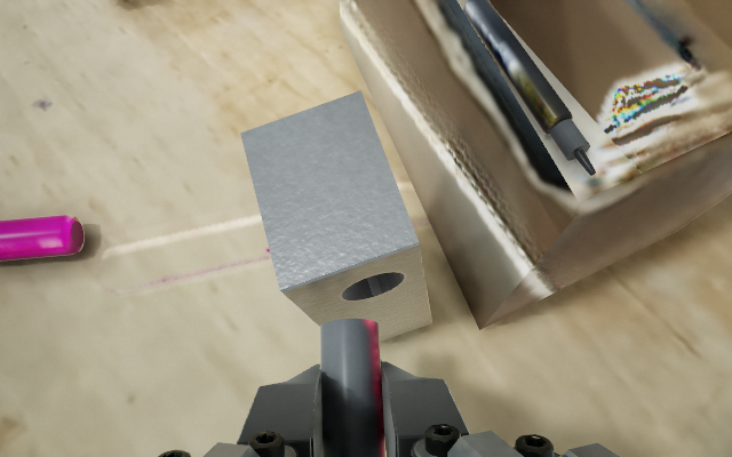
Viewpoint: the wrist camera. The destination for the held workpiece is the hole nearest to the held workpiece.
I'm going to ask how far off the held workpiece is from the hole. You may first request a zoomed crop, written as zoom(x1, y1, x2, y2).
zoom(210, 207, 460, 457)
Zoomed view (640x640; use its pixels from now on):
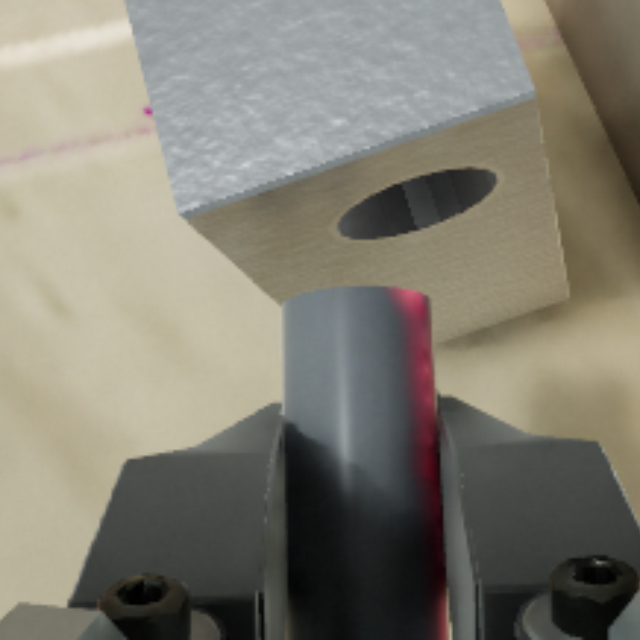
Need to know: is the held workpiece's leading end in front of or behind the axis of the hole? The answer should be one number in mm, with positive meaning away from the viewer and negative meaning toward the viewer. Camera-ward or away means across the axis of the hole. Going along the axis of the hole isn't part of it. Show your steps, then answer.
Leading end at [356, 305], hole at [417, 205]
Gap along the axis ≈ 9.4 mm
Pushed straight in, it lands at [331, 221]
Its miss has a component of 11.0 px toward the viewer
Scale that way ≈ 2.9 px/mm
Offset = 11.0 / 2.9 = 3.8 mm
=> -3.8
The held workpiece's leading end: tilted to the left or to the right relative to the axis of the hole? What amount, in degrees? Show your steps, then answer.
Leading end at [356, 305]
30 mm back along its center line: [366, 620]
If it were straight, that would be at [446, 605]
The difference has a component of 81.3 px to the left
At about 10.76 px/mm, that's 81.3 / 10.76 = 7.6 mm
Its tail end leans asin(7.6 / 30) = 15° that way, so its leading end points to the right
=> Right, 15°
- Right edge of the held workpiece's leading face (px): [431, 300]
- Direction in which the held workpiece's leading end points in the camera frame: [-0.04, -0.91, 0.41]
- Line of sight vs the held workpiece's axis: 76°
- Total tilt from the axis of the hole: 15°
